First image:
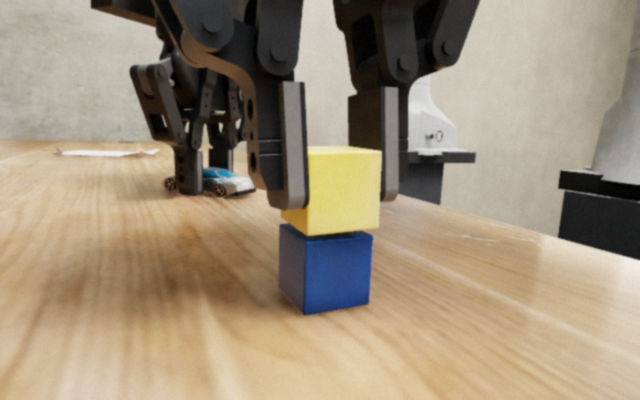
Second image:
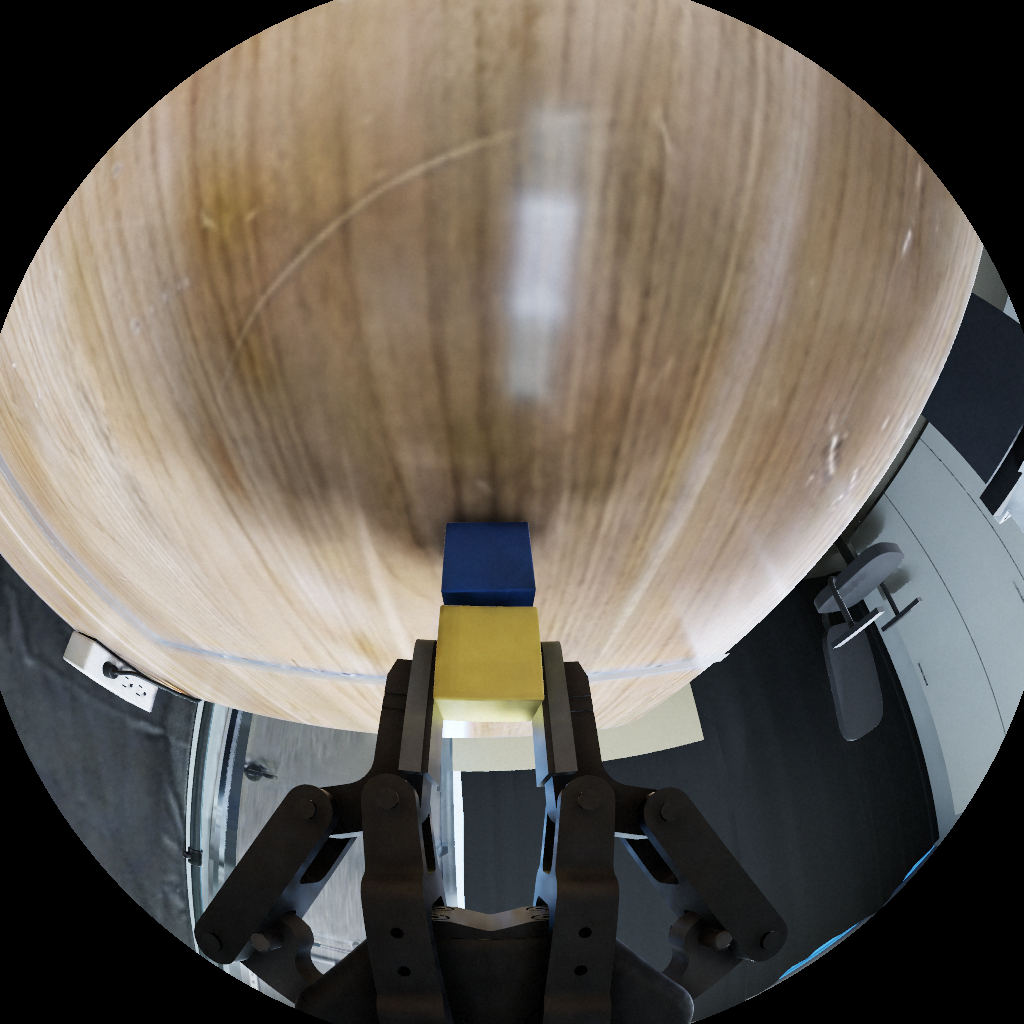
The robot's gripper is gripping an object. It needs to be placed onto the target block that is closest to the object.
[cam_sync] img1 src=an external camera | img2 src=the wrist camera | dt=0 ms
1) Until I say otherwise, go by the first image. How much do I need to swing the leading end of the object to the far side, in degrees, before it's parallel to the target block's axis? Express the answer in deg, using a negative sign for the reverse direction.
-1.3
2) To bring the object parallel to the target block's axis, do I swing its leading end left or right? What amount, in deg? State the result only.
left, 1.2°
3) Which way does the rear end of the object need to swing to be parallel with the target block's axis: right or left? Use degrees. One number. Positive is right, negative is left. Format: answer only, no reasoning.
1.2
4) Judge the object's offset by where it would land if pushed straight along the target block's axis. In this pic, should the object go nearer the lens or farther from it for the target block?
Farther
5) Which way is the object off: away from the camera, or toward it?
toward
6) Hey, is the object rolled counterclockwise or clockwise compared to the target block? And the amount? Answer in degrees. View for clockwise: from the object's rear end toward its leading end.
clockwise, 1.5°
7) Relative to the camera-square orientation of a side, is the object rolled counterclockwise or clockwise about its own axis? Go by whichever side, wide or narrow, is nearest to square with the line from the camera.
counterclockwise
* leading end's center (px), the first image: (327, 223)
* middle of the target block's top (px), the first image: (324, 229)
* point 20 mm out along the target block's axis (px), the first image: (326, 172)
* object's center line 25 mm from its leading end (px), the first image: (328, 150)
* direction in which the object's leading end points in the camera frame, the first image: [-0.02, 0.98, 0.20]
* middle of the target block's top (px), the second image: (488, 614)
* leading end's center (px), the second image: (488, 626)
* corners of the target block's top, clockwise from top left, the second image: (440, 591), (537, 590), (529, 632), (448, 633)
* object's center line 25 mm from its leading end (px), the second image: (488, 709)
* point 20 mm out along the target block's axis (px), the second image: (490, 679)
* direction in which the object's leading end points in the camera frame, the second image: [-0.03, -0.72, 0.69]
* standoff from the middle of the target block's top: 2.8 mm
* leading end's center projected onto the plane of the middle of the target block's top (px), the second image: (487, 618)
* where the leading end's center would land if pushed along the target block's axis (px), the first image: (327, 230)
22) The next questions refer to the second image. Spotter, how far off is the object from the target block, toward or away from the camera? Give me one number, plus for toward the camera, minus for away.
-2.6 mm
